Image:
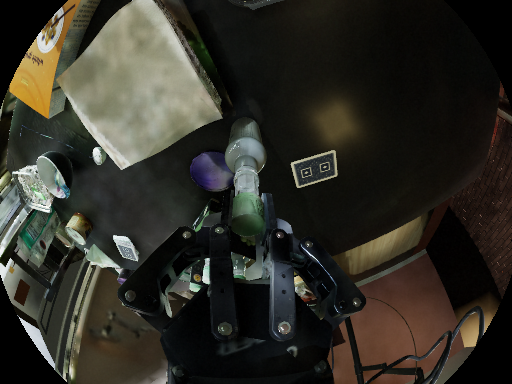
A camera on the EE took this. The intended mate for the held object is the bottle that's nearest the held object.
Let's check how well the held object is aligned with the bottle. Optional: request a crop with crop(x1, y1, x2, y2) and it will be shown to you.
crop(200, 130, 300, 230)
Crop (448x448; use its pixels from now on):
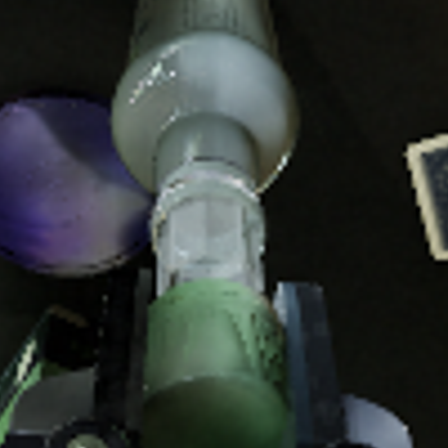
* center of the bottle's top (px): [209, 293]
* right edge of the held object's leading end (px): [282, 331]
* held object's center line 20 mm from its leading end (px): [213, 418]
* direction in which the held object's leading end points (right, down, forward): [-0.05, -0.63, 0.78]
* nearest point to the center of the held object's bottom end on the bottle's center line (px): [211, 348]
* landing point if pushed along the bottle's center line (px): [209, 277]
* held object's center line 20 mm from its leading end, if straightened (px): [214, 419]
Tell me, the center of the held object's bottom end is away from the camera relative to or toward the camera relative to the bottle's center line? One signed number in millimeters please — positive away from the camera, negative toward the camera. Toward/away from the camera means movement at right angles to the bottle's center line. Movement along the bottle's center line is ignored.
-3.8
